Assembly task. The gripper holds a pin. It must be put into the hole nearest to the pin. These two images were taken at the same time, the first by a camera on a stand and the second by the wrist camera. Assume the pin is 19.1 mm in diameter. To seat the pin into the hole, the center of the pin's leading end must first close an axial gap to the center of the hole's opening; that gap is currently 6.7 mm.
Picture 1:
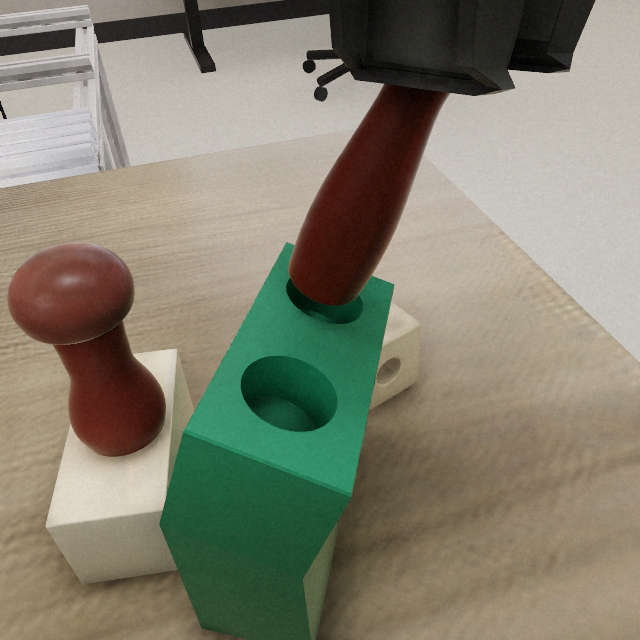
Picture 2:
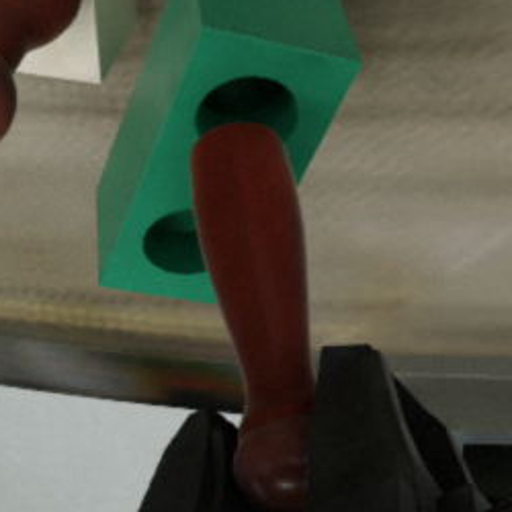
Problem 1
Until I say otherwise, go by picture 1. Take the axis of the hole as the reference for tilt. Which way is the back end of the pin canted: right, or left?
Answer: It's canted right.

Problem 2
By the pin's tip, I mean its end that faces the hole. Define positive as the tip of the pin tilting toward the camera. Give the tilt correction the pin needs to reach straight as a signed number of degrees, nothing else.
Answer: 6

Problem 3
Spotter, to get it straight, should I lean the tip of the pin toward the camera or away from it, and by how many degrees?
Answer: Toward the camera, 6°

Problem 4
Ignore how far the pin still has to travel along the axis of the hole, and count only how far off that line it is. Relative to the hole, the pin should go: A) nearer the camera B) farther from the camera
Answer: B

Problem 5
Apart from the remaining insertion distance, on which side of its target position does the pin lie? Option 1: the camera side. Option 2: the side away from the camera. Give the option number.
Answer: 1
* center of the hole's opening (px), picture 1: [325, 296]
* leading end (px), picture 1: [323, 279]
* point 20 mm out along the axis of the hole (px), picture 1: [352, 229]
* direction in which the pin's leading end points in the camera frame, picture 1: [-0.33, 0.65, 0.68]
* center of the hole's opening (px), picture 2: [247, 118]
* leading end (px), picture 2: [236, 152]
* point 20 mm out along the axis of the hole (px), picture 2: [261, 190]
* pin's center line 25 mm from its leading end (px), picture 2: [256, 260]
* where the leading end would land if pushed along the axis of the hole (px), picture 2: [232, 129]
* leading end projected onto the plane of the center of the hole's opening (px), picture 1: [315, 300]

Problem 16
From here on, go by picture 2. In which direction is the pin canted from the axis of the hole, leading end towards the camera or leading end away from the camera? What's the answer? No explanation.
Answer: towards

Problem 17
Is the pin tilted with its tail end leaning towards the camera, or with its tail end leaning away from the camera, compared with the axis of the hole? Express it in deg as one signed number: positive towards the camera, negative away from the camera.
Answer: -7

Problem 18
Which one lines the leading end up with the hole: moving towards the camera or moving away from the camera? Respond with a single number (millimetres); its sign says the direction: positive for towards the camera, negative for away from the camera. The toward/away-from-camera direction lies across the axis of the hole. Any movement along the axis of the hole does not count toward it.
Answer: 2.0

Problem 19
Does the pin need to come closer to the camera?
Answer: Yes.
